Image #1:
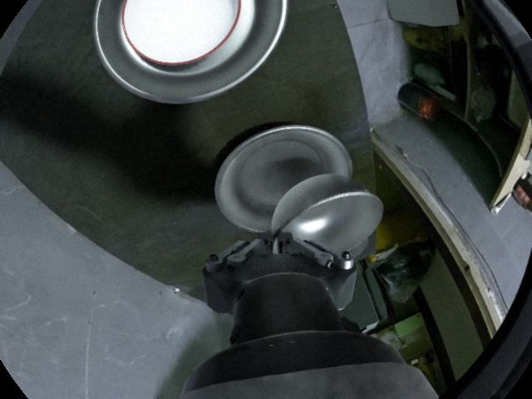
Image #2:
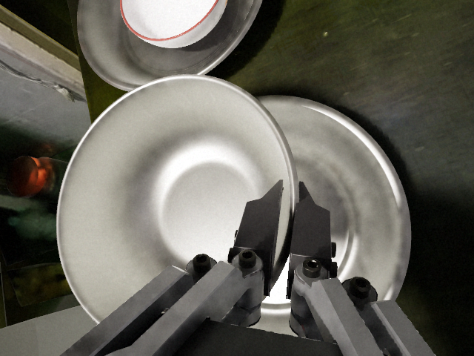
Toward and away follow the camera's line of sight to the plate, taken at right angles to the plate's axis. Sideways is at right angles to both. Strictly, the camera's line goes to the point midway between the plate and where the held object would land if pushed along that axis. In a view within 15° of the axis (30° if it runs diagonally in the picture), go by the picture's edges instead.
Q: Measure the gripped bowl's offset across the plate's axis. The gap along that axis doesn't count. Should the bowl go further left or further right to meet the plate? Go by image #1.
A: left
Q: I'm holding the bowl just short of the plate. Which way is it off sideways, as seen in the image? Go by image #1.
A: Right.
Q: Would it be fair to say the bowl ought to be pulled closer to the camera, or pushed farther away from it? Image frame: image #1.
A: pulled
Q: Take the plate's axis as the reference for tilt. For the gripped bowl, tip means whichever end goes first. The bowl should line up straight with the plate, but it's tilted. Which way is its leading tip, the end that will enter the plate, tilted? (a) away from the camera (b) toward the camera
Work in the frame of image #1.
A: b
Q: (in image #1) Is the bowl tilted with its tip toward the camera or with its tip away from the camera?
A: It's tilted 3° with its tip toward the camera.
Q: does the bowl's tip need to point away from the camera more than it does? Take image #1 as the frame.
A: yes
